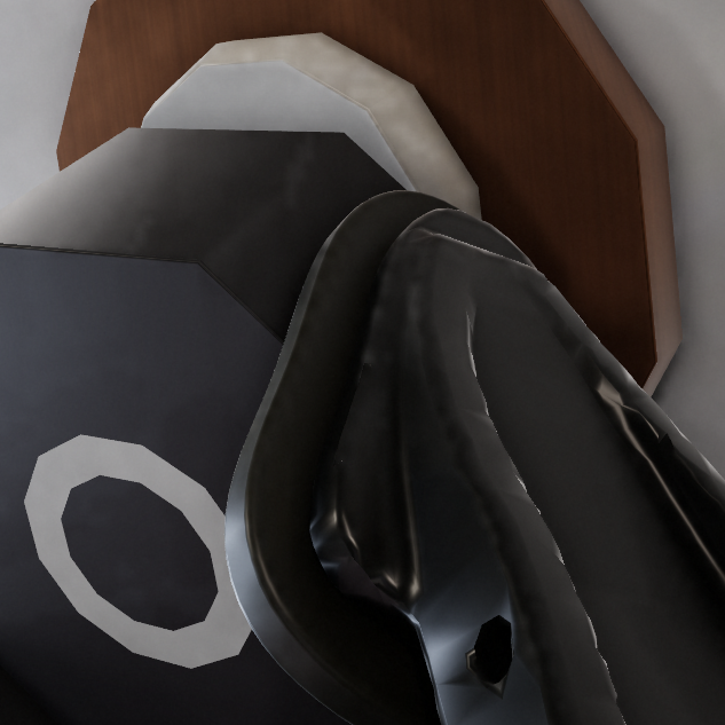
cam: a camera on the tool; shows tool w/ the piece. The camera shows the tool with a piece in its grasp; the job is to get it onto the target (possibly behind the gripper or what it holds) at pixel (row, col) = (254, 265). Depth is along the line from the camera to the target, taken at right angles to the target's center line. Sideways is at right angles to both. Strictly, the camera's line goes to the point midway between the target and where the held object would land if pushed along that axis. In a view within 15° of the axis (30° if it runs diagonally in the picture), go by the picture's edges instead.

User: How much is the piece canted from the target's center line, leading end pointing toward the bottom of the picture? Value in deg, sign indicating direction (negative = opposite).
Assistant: -13

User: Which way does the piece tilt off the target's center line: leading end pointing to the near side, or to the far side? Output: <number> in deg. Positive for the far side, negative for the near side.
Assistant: 4

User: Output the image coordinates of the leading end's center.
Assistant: (277, 387)

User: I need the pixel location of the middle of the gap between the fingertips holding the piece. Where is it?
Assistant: (226, 393)

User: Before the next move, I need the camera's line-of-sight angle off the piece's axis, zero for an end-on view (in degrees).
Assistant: 43

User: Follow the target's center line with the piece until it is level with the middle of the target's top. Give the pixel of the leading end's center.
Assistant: (317, 364)

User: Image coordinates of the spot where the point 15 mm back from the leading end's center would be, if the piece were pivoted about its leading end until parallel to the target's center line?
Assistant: (185, 440)
